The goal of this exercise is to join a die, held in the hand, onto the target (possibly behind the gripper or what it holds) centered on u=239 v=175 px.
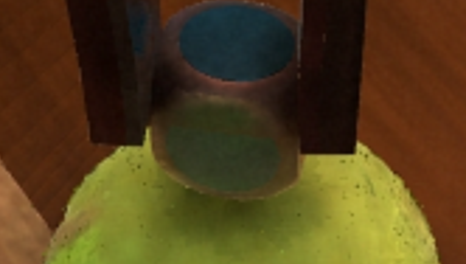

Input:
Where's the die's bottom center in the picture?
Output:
[235, 151]
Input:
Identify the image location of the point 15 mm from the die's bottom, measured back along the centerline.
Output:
[231, 74]
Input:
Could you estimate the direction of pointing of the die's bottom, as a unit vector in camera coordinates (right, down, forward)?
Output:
[-0.01, 0.63, 0.78]
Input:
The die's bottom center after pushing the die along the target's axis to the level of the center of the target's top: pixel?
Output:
[235, 176]
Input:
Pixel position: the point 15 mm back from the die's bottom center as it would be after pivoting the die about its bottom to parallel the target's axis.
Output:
[233, 74]
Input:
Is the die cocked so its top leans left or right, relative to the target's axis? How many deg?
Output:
Left, 1 deg
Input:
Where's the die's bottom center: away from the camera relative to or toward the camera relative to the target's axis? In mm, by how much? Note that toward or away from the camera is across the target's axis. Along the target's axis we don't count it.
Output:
0.0 mm
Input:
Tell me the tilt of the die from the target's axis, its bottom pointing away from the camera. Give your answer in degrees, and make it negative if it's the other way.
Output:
0
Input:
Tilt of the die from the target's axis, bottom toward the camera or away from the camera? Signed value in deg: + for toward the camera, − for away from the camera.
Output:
0
